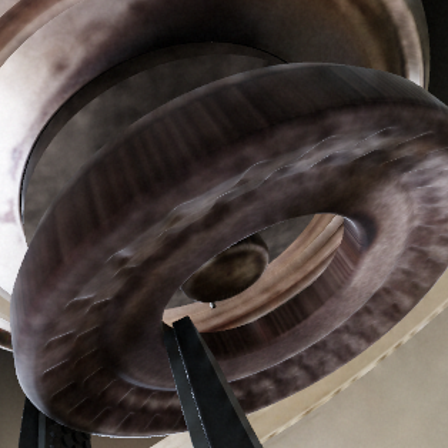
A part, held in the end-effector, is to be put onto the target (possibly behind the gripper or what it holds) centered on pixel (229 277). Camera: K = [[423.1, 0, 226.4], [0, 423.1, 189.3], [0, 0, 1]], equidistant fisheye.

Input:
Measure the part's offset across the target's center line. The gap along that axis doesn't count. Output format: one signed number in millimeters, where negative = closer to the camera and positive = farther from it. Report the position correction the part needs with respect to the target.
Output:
11
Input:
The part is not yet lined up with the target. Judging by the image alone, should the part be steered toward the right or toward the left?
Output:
Toward the left
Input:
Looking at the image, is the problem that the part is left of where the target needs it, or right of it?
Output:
It's right of it.
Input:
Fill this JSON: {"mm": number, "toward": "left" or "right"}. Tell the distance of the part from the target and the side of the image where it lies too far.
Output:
{"mm": 7, "toward": "right"}
